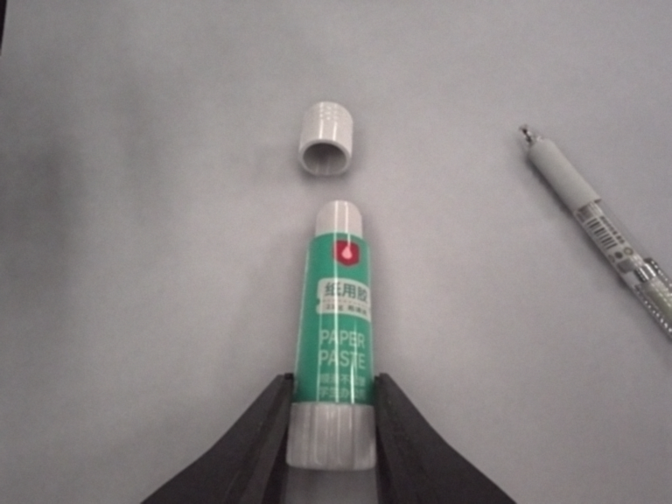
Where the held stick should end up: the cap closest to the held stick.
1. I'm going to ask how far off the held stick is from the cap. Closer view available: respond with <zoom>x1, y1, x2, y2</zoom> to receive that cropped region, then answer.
<zoom>200, 70, 490, 360</zoom>
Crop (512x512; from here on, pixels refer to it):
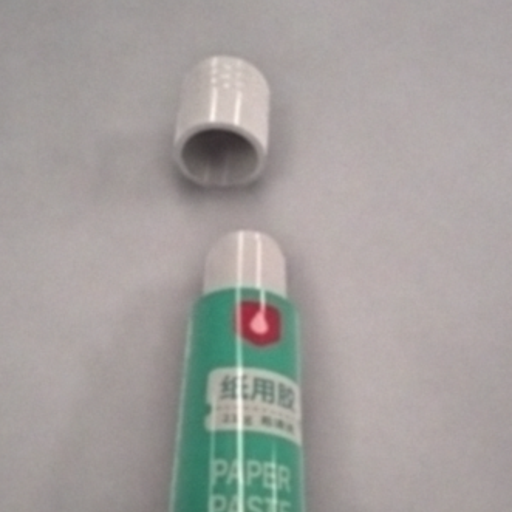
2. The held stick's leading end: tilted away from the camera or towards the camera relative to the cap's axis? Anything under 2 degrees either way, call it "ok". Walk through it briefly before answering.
Leading end at [245, 254]
50 mm back along its center line: [239, 449]
If it were straight, that would be at [234, 456]
The difference has a component of 5.5 px towards the camera
At about 1.05 px/mm, that's 5.5 / 1.05 = 5.2 mm
Its back end leans asin(5.2 / 50) = 6° that way, so its leading end points away from the camera
Final answer: away
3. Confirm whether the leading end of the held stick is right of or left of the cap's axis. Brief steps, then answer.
Leading end at [245, 254], cap at [219, 158]
Gap along the axis ≈ 29.1 mm
Pushed straight in, it lands at [251, 165]
Its miss has a component of 31.8 px right
Scale that way ≈ 3.65 px/mm
Offset = 31.8 / 3.65 = 8.7 mm
Final answer: right
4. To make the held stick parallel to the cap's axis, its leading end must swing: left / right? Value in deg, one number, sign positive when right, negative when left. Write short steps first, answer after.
Leading end at [245, 254]
50 mm back along its center line: [239, 449]
If it were straight, that would be at [234, 456]
The difference has a component of 3.5 px right
At about 4.93 px/mm, that's 3.5 / 4.93 = 0.7 mm
Its back end leans asin(0.7 / 50) = 1° that way, so its leading end points left
Final answer: 1
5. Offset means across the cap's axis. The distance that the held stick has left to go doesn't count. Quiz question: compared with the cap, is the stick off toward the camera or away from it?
Away from it
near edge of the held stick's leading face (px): [248, 230]
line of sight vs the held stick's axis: 50 degrees
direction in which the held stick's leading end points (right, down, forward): [0.03, -0.85, 0.53]
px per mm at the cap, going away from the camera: 2.7
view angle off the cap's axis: 46 degrees
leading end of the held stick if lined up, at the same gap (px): [211, 247]
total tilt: 6 degrees
